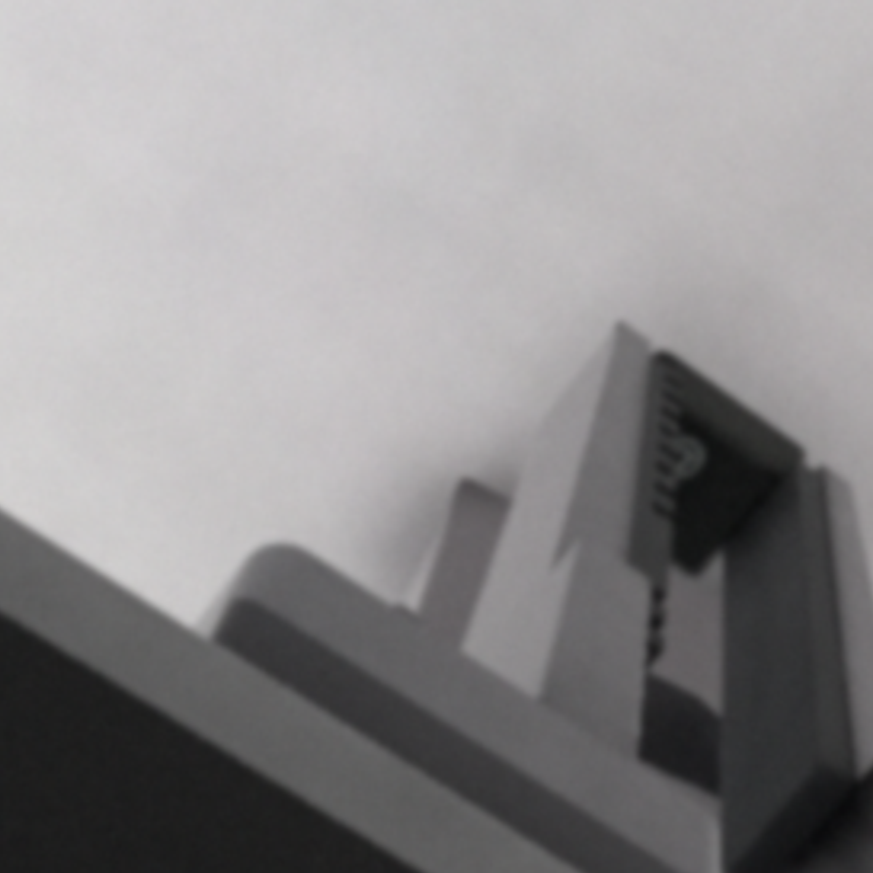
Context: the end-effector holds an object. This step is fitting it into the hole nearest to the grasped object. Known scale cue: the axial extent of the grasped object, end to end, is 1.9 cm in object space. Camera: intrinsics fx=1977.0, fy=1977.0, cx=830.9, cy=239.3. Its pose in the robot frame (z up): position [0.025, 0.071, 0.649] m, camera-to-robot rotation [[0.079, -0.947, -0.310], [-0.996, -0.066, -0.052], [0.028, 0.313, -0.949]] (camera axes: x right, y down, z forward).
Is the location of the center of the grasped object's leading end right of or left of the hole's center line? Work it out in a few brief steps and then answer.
Leading end at [620, 538], hole at [666, 725]
Gap along the axis ≈ 18.7 mm
Pushed straight in, it lands at [532, 685]
Its miss has a component of 134.4 px left
Scale that way ≈ 9.81 px/mm
Offset = 134.4 / 9.81 = 13.7 mm
So: Left
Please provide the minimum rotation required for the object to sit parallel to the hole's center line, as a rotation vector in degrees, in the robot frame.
[1, 3, 9]
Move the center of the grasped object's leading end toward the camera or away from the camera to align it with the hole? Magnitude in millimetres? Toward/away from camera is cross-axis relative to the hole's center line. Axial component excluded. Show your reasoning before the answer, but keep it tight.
Leading end at [620, 538], hole at [666, 725]
Gap along the axis ≈ 18.7 mm
Pushed straight in, it lands at [532, 685]
Its miss has a component of 36.4 px toward the camera
Scale that way ≈ 5.02 px/mm
Offset = 36.4 / 5.02 = 7.3 mm
So: 7.3 mm away
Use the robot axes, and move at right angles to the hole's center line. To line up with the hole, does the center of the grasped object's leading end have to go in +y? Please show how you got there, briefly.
Move right ≈ 13.7 mm, along [-0.42, -0.88, 0.21]
Move away from the camera ≈ 7.3 mm, along [-0.09, -0.19, -0.98]
y: 13.7 × -0.88 + 7.3 × -0.19 = -13.4 mm
So: No
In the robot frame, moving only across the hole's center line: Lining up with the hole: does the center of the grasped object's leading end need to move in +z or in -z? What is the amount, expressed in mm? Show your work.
Move right ≈ 13.7 mm, along [-0.42, -0.88, 0.21]
Move away from the camera ≈ 7.3 mm, along [-0.09, -0.19, -0.98]
z: 13.7 × 0.21 + 7.3 × -0.98 = -4.3 mm
So: 4.3 mm -z
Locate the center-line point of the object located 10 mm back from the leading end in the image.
[682, 467]
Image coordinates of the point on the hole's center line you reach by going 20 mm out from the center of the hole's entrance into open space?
[760, 573]
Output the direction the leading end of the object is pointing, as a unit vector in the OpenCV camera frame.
[-0.63, 0.73, 0.28]
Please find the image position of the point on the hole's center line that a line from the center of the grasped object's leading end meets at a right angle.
[753, 583]
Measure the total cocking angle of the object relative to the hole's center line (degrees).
10
